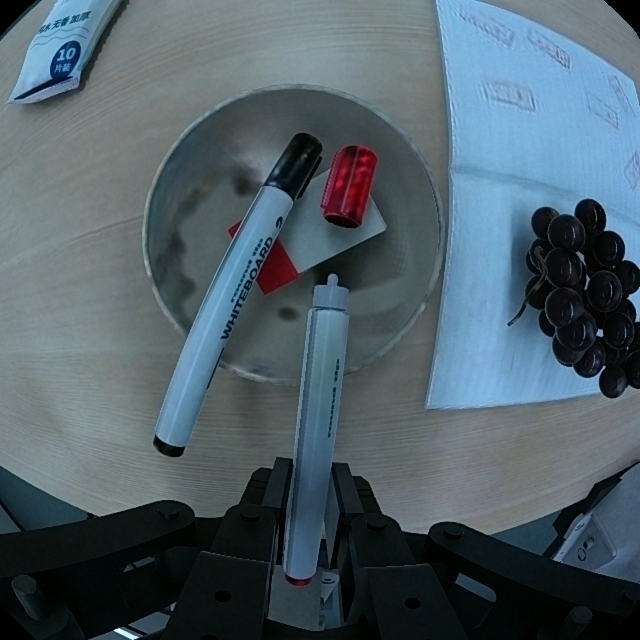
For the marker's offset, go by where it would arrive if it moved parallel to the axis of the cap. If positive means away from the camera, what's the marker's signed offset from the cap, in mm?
-7.1 mm
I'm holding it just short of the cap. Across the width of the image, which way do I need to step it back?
To the left.
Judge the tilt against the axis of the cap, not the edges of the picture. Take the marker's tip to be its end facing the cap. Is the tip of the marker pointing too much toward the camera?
No
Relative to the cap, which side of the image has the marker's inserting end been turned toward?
Left
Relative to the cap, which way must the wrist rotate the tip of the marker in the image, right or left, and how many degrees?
Right, 8 degrees
